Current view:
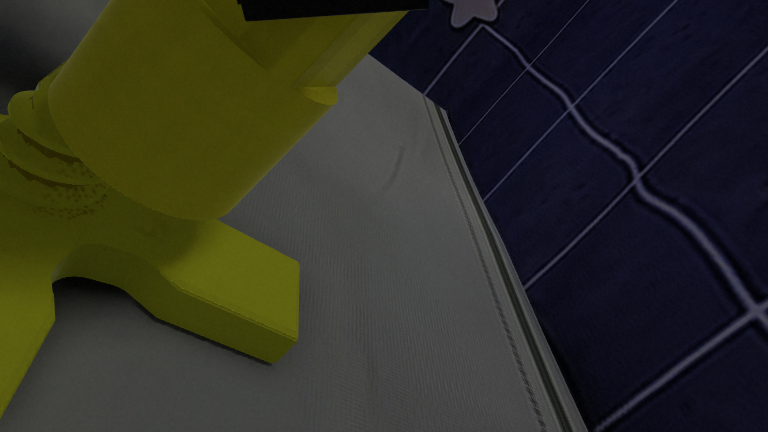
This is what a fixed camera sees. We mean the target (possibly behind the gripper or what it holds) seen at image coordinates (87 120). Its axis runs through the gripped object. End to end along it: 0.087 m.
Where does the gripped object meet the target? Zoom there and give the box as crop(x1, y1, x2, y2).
crop(0, 0, 380, 380)
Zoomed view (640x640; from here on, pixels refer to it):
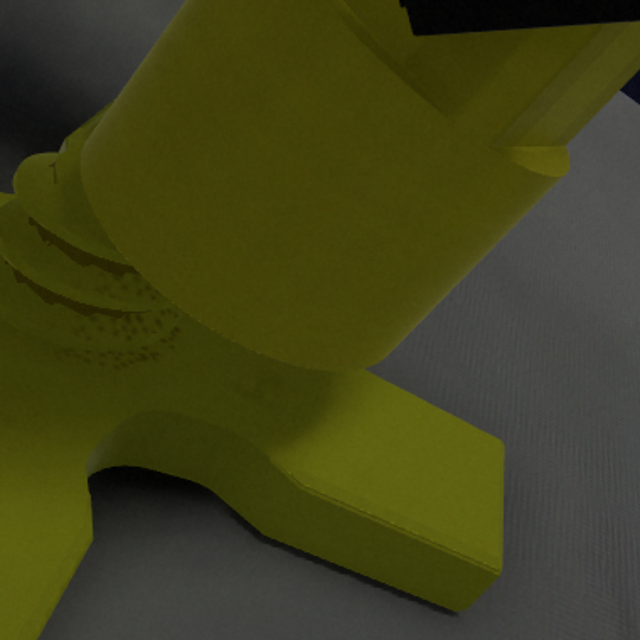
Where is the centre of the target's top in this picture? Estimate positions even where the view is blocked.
(147, 202)
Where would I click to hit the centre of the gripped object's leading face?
(259, 244)
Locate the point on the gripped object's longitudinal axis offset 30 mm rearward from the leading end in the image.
(409, 67)
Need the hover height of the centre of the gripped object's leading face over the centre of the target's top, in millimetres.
2.4 mm
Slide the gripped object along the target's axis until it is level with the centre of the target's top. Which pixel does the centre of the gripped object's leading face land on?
(250, 258)
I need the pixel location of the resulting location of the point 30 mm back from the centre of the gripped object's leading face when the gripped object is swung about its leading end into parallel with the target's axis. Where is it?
(385, 48)
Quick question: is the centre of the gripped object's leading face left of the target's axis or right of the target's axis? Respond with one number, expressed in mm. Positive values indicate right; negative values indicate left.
12.6
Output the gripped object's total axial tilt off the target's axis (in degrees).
6°
